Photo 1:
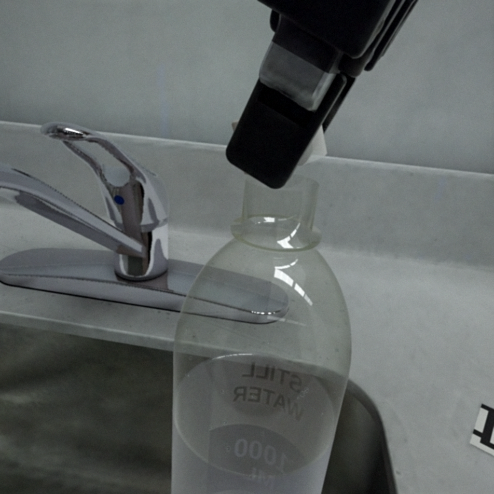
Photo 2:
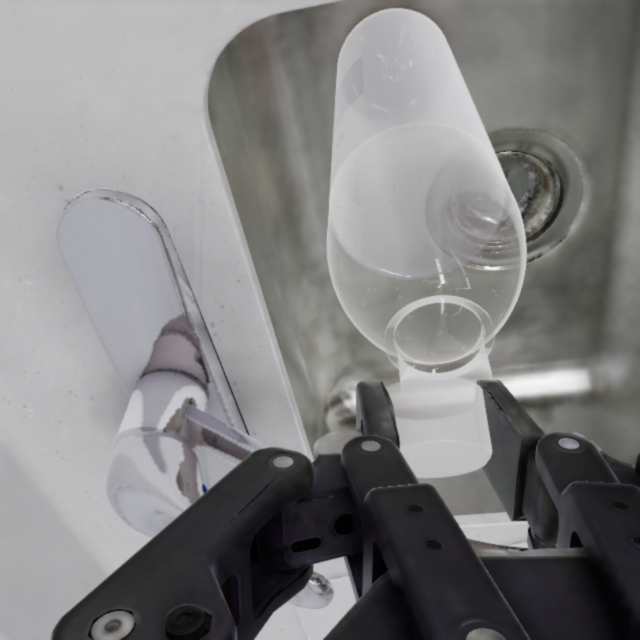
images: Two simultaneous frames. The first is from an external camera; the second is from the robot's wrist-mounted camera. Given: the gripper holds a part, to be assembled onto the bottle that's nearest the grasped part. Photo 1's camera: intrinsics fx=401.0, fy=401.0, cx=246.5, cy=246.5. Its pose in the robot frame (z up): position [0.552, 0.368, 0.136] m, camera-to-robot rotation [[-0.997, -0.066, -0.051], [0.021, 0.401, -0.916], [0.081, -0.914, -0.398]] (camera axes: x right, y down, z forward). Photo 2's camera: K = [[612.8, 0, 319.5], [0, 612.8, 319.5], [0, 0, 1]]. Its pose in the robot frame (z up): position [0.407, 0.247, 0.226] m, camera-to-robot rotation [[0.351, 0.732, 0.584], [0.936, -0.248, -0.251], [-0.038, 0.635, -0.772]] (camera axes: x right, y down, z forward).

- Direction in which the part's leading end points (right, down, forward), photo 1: [0.25, 0.91, 0.32]
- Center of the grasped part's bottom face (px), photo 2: (428, 399)

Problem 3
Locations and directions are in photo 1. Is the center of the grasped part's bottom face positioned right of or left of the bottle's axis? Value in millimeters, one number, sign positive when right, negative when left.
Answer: 0.2
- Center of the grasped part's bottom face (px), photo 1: (284, 162)
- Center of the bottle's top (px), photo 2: (439, 342)

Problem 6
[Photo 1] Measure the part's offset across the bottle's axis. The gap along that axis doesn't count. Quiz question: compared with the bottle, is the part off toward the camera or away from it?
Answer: Away from it

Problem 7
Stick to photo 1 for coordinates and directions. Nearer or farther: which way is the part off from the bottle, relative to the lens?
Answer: Farther
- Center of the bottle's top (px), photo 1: (276, 227)
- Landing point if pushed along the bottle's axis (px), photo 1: (277, 223)
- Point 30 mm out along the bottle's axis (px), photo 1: (286, 143)
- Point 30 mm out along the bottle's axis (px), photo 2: (451, 417)
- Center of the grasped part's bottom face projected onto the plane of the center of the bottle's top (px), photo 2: (421, 344)
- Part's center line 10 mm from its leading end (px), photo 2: (432, 433)
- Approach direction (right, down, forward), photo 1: [-0.08, 0.91, 0.40]
